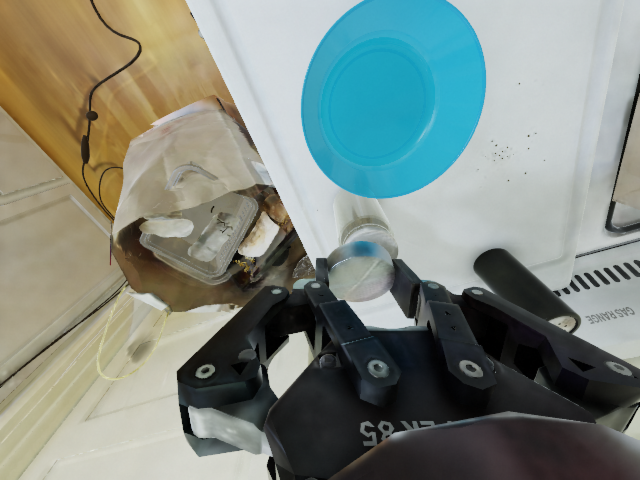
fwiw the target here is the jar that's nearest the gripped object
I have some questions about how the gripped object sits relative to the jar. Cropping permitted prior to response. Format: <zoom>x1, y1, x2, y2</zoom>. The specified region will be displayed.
<zoom>290, 180, 420, 310</zoom>
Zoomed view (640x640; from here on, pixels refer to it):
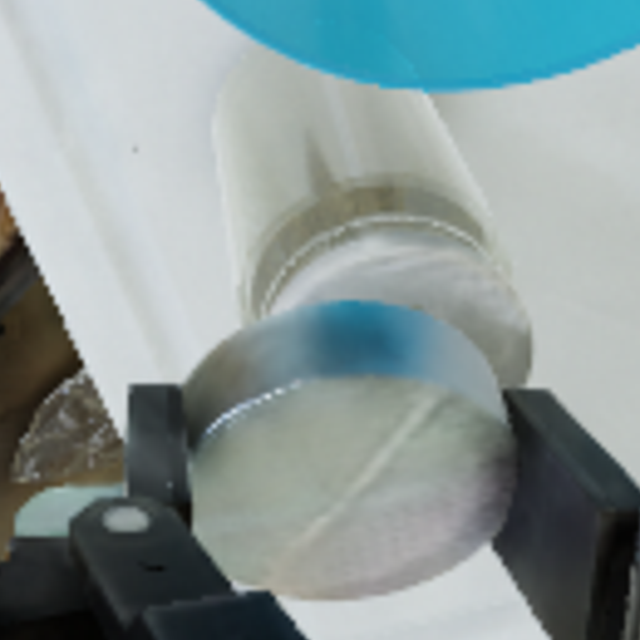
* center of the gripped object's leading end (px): (332, 421)
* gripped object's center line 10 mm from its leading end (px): (342, 476)
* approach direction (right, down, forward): [-0.01, -0.52, 0.86]
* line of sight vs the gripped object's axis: 47°
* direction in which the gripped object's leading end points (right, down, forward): [-0.01, -0.65, 0.76]
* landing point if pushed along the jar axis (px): (325, 388)

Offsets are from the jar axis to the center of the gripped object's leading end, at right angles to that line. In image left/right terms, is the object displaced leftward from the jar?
Yes

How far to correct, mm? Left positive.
-10.5 mm

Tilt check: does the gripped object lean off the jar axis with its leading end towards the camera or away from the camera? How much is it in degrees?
towards, 9°

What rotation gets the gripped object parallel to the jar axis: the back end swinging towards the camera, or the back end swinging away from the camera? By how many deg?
towards, 9°
